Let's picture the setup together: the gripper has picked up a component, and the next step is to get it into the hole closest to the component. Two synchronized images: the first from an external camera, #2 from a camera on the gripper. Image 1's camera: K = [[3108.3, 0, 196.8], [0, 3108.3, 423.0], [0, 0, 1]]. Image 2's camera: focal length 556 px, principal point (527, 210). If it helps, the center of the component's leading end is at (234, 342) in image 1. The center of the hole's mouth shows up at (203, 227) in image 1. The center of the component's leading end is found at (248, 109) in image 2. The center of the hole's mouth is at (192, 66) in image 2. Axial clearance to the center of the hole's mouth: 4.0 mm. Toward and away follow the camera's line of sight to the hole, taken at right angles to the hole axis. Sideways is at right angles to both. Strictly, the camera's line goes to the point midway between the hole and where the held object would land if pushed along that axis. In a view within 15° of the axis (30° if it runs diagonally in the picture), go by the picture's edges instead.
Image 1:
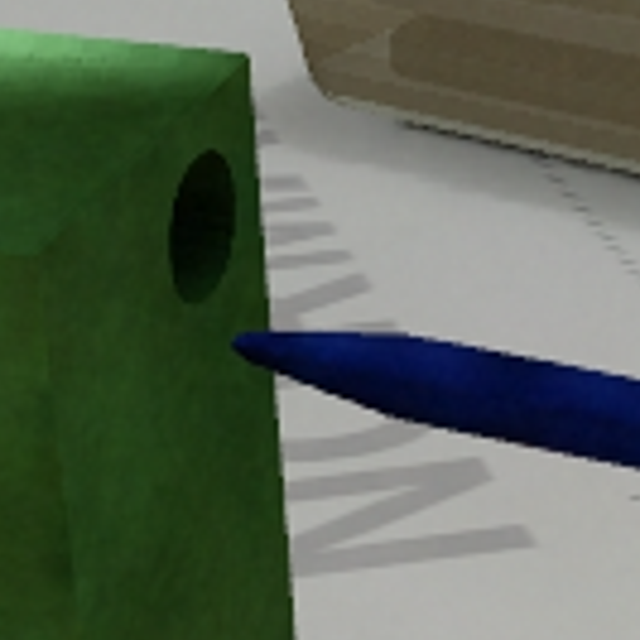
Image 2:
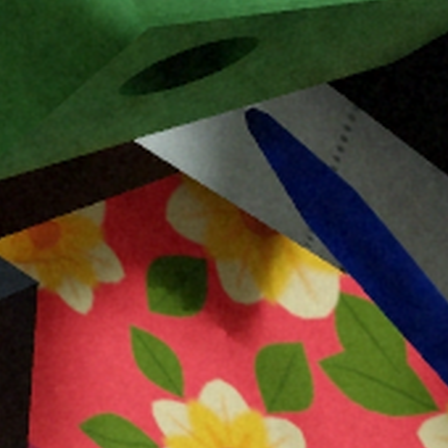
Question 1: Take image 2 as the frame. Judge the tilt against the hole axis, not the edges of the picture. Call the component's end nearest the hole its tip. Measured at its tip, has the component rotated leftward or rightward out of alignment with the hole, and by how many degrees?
Leftward, 10.1°

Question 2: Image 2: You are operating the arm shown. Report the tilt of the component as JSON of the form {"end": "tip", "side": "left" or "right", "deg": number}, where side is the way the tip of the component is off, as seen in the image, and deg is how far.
{"end": "tip", "side": "left", "deg": 10.1}

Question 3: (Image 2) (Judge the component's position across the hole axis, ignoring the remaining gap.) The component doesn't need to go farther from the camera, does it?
No, it doesn't.

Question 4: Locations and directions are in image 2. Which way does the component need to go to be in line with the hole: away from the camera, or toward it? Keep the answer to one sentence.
It needs to go toward the camera.
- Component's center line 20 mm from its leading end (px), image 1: (501, 396)
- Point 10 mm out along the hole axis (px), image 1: (328, 243)
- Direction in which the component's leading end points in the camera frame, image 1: [-0.95, -0.20, 0.24]
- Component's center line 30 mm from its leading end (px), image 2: (430, 324)
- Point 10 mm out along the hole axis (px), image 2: (255, 171)
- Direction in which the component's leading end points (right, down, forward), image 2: [-0.56, -0.78, -0.28]
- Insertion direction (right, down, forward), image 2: [-0.42, -0.88, -0.23]
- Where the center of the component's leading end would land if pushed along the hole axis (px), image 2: (227, 73)
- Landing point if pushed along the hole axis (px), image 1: (184, 335)

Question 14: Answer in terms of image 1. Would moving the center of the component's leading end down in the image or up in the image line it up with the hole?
Up
